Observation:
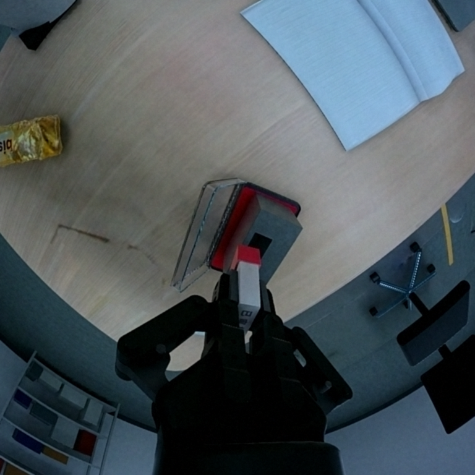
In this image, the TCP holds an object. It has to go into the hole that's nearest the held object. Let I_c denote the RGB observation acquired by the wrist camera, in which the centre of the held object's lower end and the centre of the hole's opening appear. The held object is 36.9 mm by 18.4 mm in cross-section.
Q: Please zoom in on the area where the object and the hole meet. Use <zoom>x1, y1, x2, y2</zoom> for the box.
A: <zoom>160, 180, 340, 360</zoom>
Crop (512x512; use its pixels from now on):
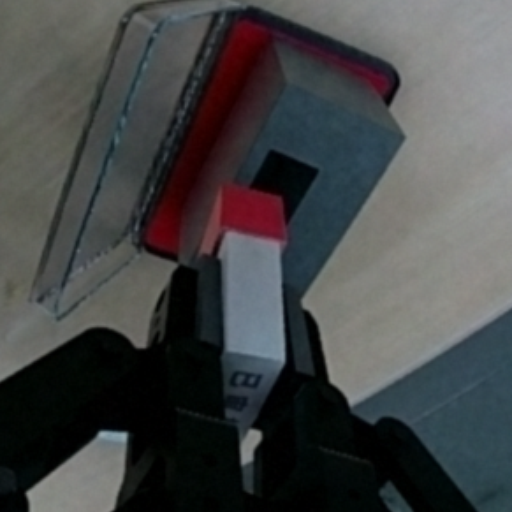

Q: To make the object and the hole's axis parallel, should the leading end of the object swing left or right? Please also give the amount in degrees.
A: Left, 2 degrees

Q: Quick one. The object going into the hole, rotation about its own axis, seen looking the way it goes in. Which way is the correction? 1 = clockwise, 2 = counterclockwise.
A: 1

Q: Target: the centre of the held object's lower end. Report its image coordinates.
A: [234, 238]

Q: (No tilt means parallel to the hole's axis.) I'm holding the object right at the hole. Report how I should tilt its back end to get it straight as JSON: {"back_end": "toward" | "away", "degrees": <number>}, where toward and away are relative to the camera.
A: {"back_end": "toward", "degrees": 3}

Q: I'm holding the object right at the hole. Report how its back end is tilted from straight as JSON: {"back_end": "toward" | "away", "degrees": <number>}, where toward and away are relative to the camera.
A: {"back_end": "away", "degrees": 3}

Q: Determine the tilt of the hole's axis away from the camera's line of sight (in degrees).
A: 31 degrees

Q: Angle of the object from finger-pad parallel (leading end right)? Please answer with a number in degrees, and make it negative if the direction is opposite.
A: -1

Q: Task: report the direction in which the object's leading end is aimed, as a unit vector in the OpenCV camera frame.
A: [0.02, -0.50, 0.86]

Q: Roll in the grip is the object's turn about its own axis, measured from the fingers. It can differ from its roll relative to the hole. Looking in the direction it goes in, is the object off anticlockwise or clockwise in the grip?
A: anticlockwise

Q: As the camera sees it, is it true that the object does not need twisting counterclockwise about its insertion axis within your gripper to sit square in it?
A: Yes

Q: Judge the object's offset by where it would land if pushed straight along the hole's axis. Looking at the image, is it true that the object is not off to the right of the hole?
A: Yes

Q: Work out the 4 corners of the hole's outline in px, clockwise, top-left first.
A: [270, 148], [320, 169], [270, 252], [222, 234]

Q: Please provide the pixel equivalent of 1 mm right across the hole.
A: 2.8

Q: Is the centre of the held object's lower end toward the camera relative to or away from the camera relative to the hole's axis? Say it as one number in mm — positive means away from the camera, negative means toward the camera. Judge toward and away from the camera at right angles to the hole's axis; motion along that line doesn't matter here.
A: -9

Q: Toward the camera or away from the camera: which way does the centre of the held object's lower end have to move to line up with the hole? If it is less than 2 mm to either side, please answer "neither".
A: Away

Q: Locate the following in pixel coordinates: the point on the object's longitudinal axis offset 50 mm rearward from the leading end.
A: [234, 358]

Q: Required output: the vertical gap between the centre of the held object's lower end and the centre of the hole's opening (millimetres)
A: 34 mm

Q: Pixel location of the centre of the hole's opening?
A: [270, 202]

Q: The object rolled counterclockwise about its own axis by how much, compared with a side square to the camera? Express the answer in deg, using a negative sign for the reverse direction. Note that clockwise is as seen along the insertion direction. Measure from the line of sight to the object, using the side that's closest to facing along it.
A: -16

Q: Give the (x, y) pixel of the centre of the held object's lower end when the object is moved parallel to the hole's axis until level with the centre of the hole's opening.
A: [231, 184]
